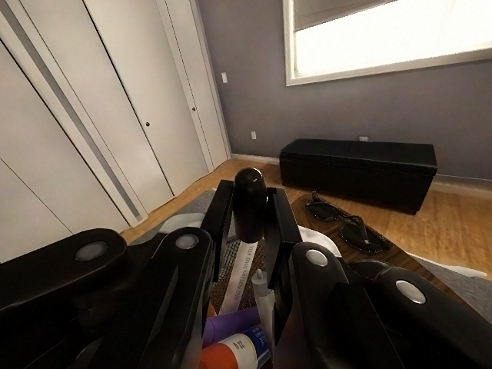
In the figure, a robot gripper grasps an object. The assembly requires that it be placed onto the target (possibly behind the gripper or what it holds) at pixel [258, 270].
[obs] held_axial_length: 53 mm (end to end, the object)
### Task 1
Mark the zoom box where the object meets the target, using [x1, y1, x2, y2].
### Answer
[160, 160, 300, 300]
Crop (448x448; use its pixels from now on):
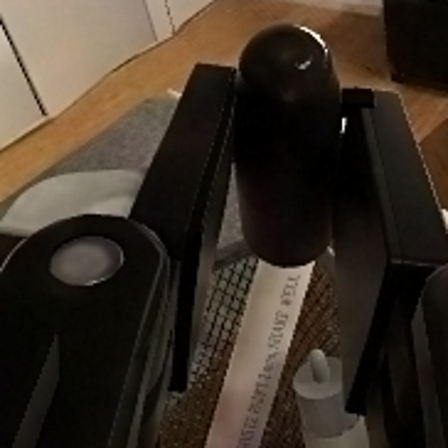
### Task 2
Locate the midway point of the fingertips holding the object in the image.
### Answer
[289, 137]
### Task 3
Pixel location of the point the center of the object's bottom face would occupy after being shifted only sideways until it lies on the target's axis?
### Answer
[275, 216]
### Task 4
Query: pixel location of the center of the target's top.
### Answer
[315, 354]
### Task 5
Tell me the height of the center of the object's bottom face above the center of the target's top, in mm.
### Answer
45.5 mm
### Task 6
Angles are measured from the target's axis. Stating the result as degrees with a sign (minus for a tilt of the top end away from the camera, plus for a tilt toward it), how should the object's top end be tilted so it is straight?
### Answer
-24°
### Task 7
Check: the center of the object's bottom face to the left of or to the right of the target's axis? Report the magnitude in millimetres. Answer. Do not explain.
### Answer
right, 2.2 mm
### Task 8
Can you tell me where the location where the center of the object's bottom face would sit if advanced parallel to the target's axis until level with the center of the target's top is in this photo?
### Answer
[327, 360]
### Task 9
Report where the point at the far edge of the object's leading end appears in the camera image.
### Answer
[278, 180]
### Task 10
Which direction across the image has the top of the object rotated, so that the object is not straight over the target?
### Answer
Right
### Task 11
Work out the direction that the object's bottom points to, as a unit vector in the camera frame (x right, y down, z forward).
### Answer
[0.02, 0.61, 0.79]
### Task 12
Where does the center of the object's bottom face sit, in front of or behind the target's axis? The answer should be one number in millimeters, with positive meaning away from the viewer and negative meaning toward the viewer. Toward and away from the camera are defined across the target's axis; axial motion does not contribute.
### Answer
-2.6
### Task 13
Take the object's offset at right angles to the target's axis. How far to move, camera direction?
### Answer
2.6 mm away from the camera.
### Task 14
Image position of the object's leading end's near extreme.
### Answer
[299, 267]
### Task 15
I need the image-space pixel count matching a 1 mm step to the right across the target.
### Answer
4.2
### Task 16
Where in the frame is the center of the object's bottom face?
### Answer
[288, 221]
